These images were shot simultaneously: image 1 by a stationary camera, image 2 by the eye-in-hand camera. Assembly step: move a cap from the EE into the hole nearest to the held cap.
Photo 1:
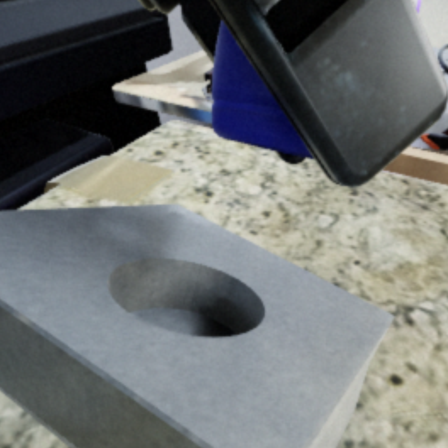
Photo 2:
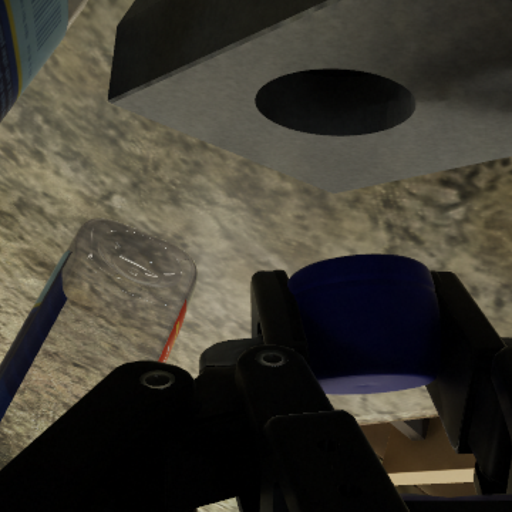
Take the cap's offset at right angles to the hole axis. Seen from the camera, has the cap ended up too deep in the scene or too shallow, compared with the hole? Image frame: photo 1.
Too deep
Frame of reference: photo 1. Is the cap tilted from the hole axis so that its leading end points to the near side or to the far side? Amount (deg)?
6.1° to the near side
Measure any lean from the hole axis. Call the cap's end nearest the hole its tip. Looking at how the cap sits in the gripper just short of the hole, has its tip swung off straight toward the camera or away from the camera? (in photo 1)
Its tip has swung 6.1° toward the camera.
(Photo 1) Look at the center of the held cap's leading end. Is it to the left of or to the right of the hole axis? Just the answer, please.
Right
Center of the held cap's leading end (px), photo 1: (285, 152)
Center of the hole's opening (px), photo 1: (192, 292)
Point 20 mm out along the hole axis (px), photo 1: (213, 201)
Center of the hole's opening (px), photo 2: (334, 105)
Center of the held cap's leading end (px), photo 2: (356, 274)
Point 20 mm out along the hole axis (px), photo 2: (327, 200)
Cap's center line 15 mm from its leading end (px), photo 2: (363, 344)
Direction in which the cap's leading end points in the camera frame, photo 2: [-0.04, -0.95, 0.30]
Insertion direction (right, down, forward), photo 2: [0.09, -0.98, 0.20]
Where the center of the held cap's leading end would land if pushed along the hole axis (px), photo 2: (364, 133)
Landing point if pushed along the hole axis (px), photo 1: (245, 285)
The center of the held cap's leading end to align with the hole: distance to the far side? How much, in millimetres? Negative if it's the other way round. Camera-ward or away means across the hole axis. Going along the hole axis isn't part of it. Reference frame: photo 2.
-14
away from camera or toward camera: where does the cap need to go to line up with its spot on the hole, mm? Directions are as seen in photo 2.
toward camera, 14 mm
